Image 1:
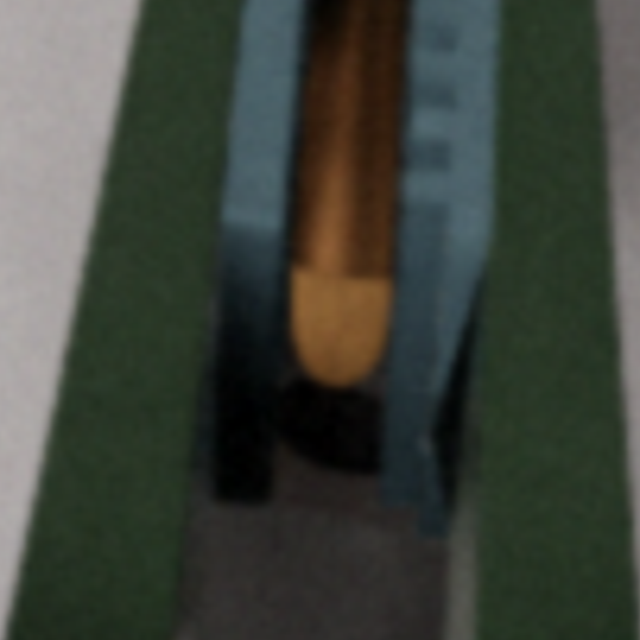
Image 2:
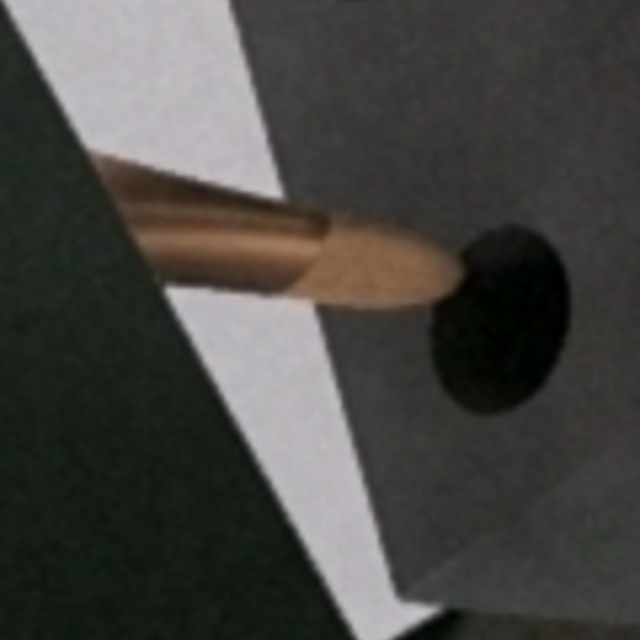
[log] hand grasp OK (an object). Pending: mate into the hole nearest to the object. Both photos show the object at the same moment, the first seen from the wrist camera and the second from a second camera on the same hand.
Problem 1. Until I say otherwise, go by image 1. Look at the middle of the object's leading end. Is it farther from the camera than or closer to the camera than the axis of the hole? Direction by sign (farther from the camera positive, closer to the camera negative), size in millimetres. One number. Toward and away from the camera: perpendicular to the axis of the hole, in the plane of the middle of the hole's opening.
2.2

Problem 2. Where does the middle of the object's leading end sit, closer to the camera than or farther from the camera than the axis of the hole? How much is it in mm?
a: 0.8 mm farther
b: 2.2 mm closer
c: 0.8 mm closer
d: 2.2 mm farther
d

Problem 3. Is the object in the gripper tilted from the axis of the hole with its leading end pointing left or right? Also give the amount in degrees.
right, 14°

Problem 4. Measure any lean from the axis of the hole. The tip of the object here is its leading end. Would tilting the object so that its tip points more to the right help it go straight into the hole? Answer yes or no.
no

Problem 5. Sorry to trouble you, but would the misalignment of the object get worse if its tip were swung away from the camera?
No
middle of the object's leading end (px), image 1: [335, 386]
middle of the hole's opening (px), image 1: [339, 426]
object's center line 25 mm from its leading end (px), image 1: [365, 26]
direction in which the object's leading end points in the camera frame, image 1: [-0.06, 0.90, 0.44]
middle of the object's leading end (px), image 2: [457, 281]
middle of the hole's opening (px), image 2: [499, 320]
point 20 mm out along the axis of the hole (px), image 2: [171, 262]
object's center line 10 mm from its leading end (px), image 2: [269, 248]
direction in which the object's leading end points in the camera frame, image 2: [0.85, 0.18, 0.50]
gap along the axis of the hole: 1.2 mm
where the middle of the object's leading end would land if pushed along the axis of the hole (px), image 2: [475, 285]
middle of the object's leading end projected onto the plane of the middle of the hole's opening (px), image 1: [330, 401]

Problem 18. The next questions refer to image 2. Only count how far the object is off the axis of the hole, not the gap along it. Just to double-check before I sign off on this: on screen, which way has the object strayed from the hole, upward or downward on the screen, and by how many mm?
Upward, 1.4 mm

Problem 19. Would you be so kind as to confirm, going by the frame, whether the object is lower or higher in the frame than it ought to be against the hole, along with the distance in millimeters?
Higher, 1.4 mm
